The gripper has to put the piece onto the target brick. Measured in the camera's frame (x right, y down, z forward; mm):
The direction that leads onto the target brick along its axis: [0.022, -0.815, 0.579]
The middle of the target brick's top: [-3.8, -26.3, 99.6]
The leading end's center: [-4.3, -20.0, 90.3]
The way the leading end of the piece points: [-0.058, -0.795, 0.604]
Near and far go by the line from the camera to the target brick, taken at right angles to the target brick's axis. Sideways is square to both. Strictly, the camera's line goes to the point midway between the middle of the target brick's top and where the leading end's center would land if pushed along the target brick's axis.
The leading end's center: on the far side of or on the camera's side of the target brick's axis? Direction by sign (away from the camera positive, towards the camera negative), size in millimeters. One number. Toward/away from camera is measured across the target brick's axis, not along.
-3.9
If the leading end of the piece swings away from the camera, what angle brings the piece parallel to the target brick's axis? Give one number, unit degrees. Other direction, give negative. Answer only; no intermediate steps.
-2
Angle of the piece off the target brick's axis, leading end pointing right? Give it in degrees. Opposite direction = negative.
-4
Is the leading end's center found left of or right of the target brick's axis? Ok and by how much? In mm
0.6 mm left
